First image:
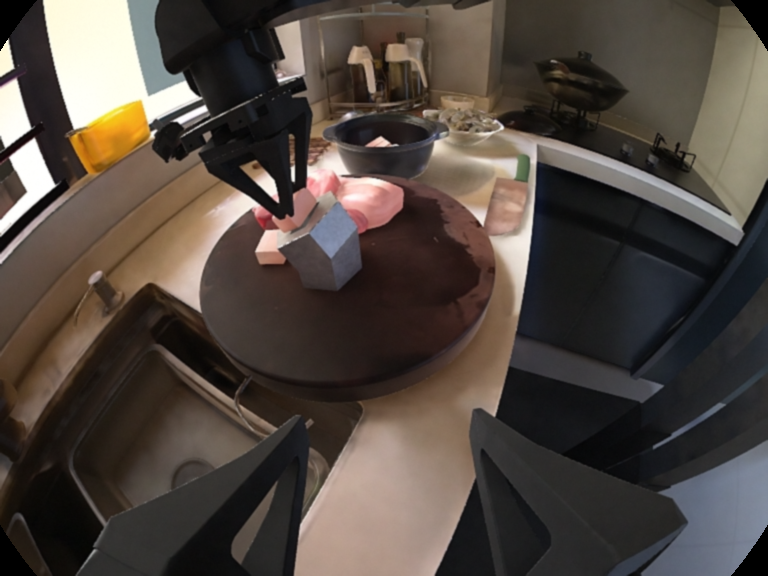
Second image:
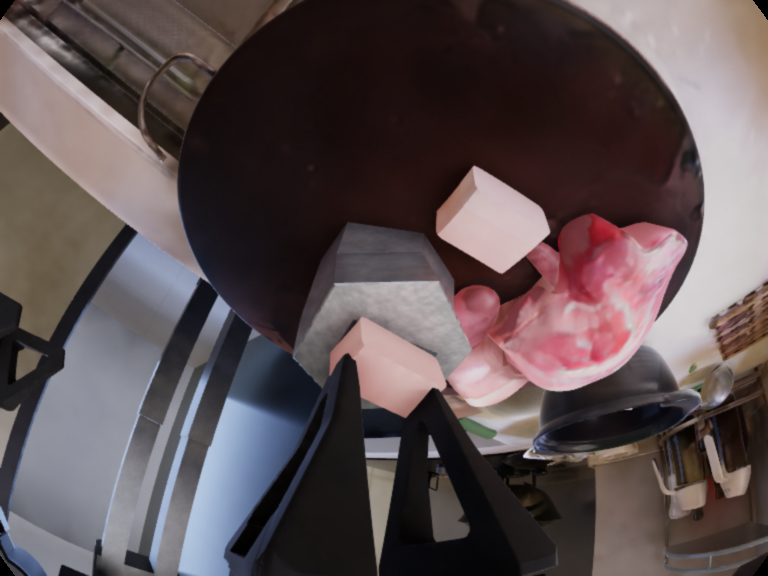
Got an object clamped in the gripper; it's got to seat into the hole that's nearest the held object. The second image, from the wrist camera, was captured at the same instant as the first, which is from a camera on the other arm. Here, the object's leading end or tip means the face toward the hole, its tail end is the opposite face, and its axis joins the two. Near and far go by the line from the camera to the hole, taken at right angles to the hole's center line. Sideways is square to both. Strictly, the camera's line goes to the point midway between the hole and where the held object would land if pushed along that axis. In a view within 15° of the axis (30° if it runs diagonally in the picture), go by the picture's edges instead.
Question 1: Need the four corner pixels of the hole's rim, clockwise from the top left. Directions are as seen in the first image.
(303, 209), (320, 200), (306, 226), (288, 235)
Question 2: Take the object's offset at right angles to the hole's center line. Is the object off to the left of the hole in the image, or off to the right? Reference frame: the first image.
It's off to the left.
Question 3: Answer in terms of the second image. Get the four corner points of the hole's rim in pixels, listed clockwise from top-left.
(355, 316), (438, 353), (410, 387), (329, 356)
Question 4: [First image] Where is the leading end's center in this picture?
(301, 217)
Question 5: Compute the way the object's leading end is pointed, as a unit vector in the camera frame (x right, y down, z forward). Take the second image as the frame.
[-0.11, -0.46, 0.88]
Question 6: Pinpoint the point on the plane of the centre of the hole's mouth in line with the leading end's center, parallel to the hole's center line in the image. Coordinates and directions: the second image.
(384, 350)
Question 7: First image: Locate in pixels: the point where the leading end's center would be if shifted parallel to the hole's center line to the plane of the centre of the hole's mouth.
(302, 219)
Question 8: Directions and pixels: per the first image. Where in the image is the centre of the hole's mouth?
(304, 217)
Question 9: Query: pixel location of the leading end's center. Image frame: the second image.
(385, 353)
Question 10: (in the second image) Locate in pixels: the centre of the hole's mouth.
(385, 355)
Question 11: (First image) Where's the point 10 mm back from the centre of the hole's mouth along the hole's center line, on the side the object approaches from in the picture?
(297, 209)
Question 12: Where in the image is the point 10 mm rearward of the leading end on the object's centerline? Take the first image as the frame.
(294, 209)
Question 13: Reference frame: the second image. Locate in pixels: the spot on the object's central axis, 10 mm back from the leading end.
(388, 370)
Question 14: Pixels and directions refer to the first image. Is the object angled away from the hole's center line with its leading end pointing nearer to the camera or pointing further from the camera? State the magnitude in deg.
0°
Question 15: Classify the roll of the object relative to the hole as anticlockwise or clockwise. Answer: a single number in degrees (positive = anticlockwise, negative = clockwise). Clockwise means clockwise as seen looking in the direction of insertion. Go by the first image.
-8
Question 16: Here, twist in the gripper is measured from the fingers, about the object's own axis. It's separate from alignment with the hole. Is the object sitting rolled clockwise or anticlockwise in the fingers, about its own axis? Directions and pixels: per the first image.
Clockwise
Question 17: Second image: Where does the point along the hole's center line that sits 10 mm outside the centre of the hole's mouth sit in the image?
(387, 371)
